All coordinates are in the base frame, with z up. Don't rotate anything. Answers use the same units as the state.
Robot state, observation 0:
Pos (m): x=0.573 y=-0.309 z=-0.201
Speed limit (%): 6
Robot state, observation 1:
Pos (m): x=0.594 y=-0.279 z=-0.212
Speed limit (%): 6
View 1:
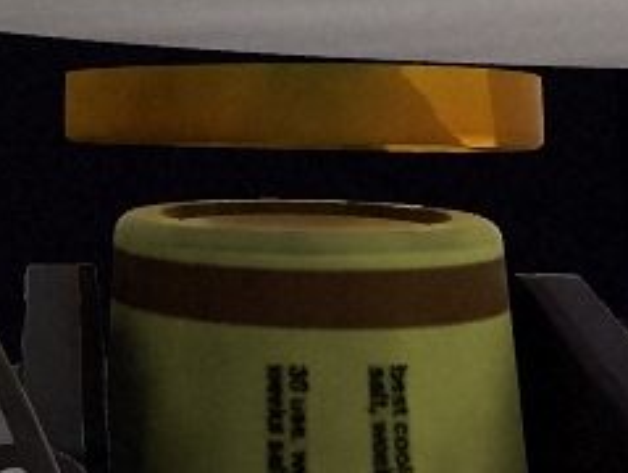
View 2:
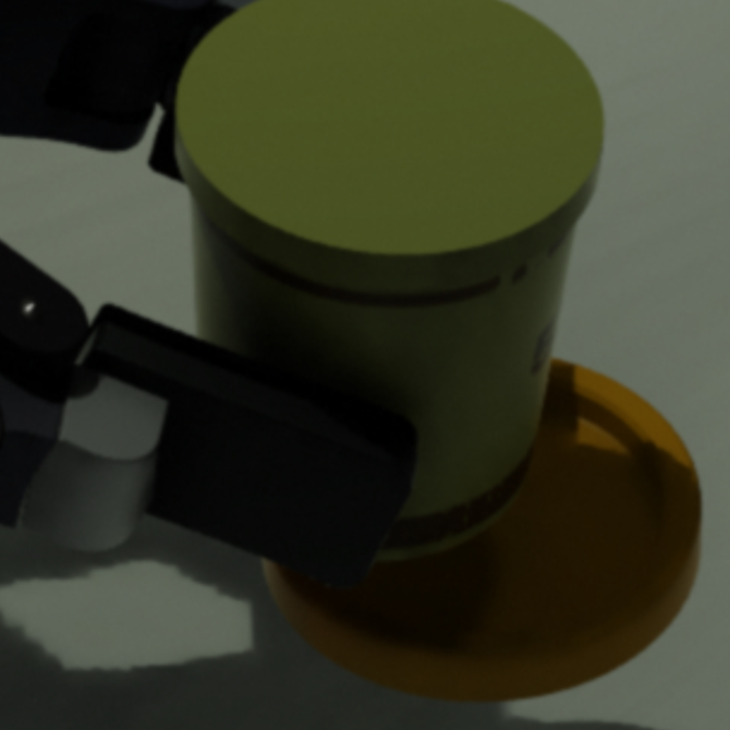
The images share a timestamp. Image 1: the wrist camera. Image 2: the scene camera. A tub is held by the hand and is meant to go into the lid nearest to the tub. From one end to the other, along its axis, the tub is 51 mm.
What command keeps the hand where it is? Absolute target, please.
x=0.594 y=-0.279 z=-0.212

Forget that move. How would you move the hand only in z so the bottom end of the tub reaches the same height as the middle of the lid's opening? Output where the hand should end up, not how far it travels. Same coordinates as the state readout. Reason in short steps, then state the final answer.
Now at x=0.594 y=-0.279 z=-0.212
Move by x=0.000 y=0.000 z=-0.007
x: 0.594 + 0.000 = 0.594
y: -0.279 + 0.000 = -0.279
z: -0.212 - 0.007 = -0.219
So: x=0.594 y=-0.279 z=-0.219
